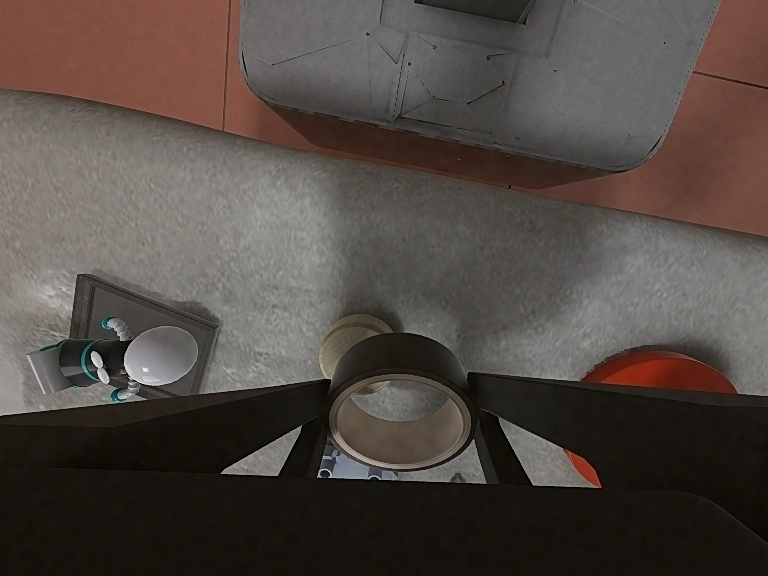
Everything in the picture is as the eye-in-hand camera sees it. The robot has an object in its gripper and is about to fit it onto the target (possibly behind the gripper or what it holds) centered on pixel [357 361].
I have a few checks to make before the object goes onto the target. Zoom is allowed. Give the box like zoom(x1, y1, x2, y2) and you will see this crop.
zoom(280, 220, 570, 510)
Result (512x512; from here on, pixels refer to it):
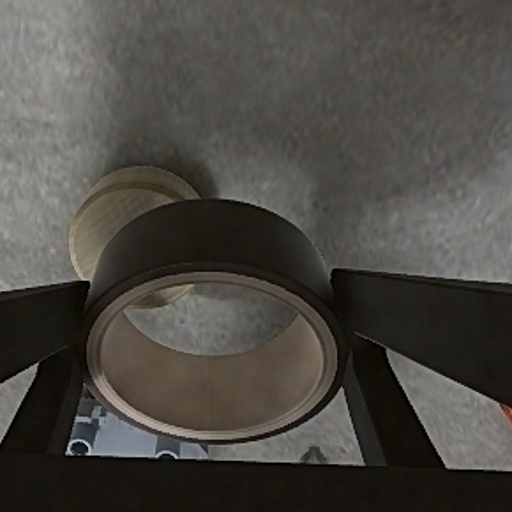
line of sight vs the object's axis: 46 degrees
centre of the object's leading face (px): (209, 292)
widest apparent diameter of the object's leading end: 233 px
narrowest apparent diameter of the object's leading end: 171 px
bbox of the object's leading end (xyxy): [94, 197, 327, 368]

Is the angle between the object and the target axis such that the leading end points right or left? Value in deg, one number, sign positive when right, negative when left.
-2

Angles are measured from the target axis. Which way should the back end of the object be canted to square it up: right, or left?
It should be canted left.
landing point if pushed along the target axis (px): (209, 270)
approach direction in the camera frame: [0.05, -0.24, 0.97]
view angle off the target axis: 30 degrees

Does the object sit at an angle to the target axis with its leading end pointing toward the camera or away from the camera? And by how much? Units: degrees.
toward, 13 degrees

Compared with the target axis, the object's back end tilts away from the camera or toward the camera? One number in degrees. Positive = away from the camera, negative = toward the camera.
13
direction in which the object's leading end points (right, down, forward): [0.05, -0.45, 0.89]

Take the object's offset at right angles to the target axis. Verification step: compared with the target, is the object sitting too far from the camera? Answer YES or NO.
YES

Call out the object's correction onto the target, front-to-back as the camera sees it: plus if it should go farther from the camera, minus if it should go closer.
-3 mm
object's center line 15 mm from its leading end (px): (210, 355)
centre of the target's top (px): (137, 249)
